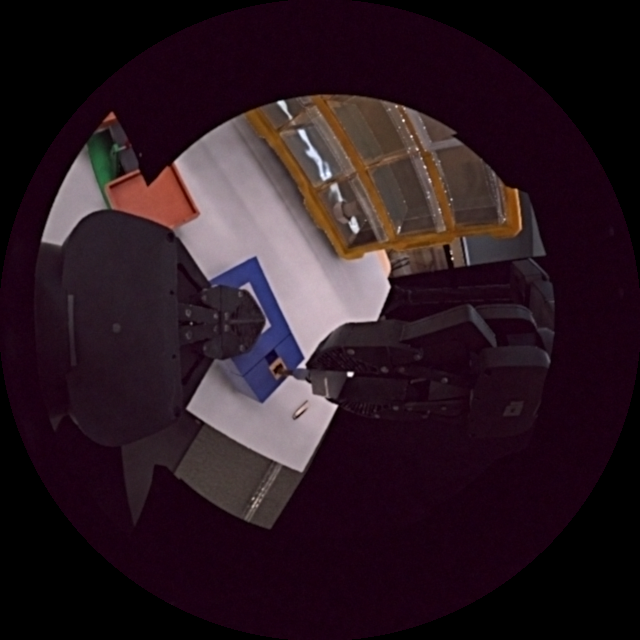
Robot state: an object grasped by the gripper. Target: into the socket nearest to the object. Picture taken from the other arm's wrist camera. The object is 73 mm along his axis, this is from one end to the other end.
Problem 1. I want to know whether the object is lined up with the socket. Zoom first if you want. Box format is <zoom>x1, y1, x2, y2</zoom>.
<zoom>240, 320, 340, 420</zoom>
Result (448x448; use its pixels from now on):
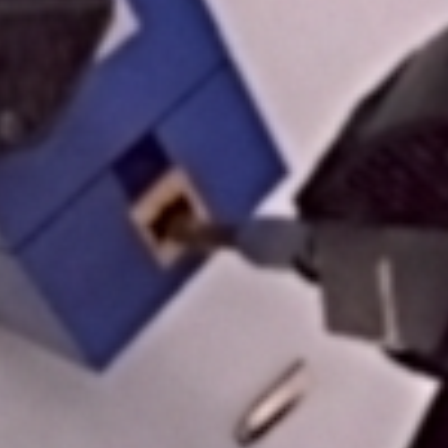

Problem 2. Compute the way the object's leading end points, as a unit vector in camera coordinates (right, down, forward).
[-0.81, 0.07, 0.58]

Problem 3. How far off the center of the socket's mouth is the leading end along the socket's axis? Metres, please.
0.0027 m

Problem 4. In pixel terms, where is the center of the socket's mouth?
[172, 217]

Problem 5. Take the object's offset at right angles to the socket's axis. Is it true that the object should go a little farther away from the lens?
Yes

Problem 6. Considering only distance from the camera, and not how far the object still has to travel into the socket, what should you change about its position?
Move it farther from the camera

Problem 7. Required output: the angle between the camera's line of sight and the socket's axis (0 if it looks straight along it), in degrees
40°

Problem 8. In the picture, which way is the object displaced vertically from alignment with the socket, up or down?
Down

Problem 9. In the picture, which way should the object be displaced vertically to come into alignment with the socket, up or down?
Up

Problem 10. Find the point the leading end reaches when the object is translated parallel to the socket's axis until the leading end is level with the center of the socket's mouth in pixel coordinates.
[161, 228]

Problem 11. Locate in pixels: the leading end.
[168, 230]

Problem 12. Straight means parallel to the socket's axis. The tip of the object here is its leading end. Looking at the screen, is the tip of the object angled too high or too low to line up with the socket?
Too low

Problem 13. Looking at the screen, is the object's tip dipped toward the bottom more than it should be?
Yes

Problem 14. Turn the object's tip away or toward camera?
away

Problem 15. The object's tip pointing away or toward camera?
toward

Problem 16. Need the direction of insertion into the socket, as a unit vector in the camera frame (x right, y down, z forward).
[-0.76, 0.02, 0.65]
